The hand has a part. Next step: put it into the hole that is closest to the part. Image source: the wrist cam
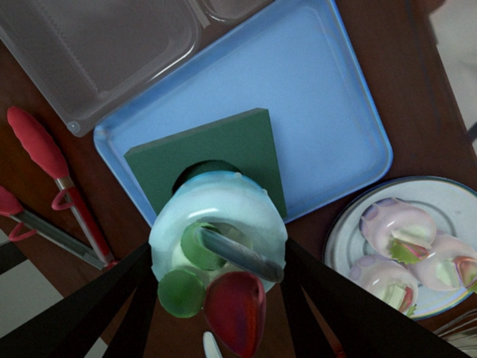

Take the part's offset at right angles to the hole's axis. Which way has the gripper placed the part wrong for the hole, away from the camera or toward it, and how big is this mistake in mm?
Toward the camera, 10 mm.

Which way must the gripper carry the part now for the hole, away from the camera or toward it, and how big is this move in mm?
Away from the camera, 10 mm.

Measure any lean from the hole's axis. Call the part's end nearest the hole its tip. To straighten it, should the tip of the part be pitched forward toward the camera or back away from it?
The tip should be pitched forward toward the camera.

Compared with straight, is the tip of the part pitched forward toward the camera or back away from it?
The tip is pitched back away from the camera.

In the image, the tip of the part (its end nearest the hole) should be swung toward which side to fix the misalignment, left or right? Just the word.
left
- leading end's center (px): (221, 221)
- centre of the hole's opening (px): (211, 196)
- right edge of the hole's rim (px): (248, 184)
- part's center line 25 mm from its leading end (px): (220, 247)
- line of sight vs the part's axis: 30.1°
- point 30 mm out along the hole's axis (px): (217, 214)
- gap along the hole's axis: 54 mm
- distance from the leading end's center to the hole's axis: 10 mm
